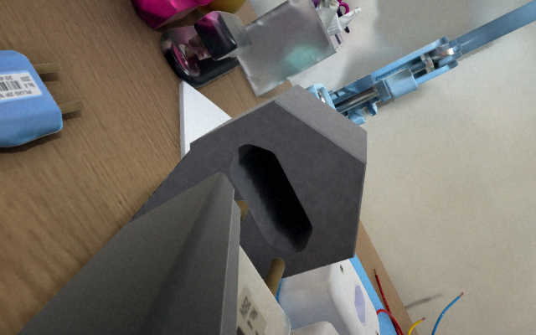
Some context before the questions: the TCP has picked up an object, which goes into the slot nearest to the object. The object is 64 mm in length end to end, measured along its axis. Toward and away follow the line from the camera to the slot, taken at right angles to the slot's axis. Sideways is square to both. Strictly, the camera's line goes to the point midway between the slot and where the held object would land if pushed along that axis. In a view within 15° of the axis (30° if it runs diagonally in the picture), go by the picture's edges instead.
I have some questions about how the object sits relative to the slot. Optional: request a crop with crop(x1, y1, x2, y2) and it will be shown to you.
crop(140, 75, 400, 335)
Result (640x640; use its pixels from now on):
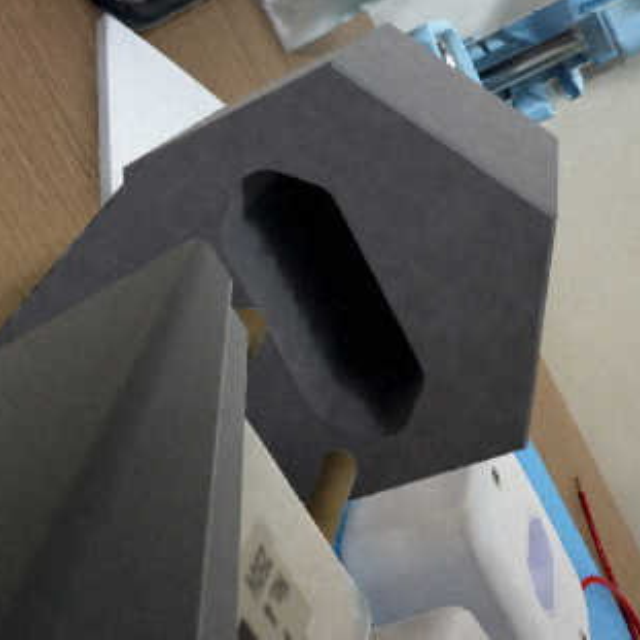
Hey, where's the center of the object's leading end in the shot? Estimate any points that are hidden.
x=298, y=388
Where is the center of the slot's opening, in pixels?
x=322, y=308
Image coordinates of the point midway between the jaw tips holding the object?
x=255, y=575
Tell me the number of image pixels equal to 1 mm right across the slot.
7.9
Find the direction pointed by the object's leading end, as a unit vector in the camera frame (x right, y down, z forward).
[0.25, -0.42, 0.87]
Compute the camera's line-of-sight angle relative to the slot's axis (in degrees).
28 degrees
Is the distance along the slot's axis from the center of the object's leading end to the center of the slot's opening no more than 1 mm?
no
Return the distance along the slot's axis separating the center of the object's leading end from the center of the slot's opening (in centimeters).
1.8 cm
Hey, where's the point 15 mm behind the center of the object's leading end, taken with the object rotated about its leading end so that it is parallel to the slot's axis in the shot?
x=255, y=468
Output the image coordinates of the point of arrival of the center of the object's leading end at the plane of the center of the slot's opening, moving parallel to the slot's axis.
x=337, y=316
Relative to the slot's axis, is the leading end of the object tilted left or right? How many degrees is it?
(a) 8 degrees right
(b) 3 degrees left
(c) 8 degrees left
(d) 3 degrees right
b
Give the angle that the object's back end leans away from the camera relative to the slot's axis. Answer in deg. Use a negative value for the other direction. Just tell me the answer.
5
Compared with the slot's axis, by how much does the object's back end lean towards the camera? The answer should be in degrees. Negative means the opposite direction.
-5
